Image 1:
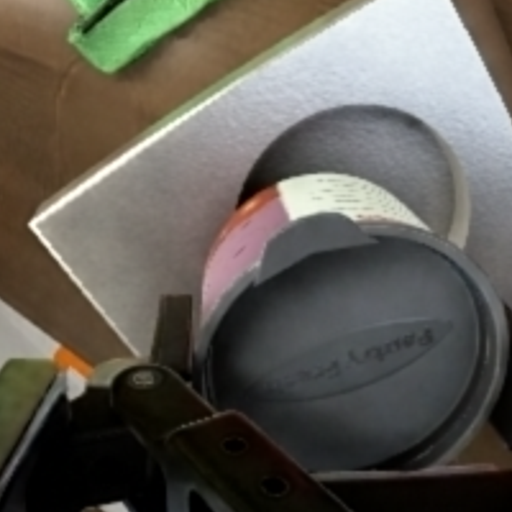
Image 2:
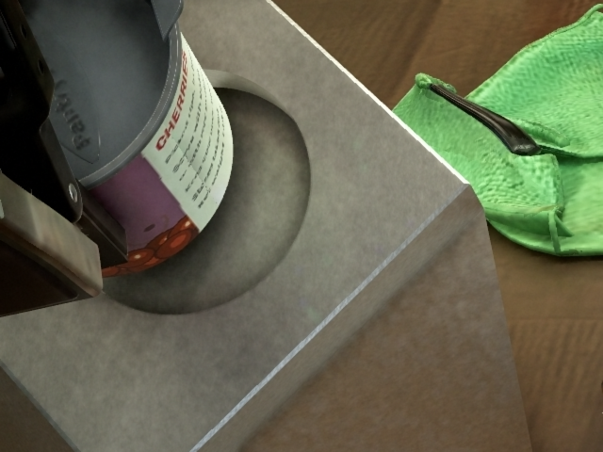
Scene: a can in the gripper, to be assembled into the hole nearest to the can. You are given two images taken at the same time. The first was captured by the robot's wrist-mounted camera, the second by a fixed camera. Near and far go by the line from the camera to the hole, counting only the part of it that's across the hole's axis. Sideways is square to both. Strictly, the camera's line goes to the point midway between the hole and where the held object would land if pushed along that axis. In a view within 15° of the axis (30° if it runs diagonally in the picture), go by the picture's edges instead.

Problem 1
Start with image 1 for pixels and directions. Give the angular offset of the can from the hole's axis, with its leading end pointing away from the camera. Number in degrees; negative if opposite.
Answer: 1
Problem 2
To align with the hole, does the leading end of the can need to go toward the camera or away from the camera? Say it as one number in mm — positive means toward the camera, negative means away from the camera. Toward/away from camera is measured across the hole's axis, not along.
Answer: 8
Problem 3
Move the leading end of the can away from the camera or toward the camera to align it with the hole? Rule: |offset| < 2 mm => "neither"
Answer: Toward
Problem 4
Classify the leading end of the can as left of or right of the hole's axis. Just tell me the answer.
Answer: Left
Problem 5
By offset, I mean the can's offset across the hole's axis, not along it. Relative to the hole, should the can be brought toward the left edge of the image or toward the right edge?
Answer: It should be brought toward the right edge.
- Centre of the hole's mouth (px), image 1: [356, 225]
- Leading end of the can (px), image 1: [318, 283]
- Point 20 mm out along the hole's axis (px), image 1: [375, 252]
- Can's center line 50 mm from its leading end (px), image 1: [354, 378]
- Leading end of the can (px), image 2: [116, 163]
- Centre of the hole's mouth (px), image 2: [183, 189]
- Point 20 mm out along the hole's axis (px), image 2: [155, 160]
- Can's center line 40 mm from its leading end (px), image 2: [56, 97]
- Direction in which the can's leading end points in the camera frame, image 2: [0.26, 0.35, 0.90]
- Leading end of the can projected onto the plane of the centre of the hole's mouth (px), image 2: [120, 167]
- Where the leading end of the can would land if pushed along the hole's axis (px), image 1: [316, 279]
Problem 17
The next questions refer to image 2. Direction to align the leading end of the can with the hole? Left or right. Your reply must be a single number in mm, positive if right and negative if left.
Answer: 17
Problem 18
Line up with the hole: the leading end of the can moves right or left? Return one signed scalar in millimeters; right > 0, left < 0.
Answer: 17
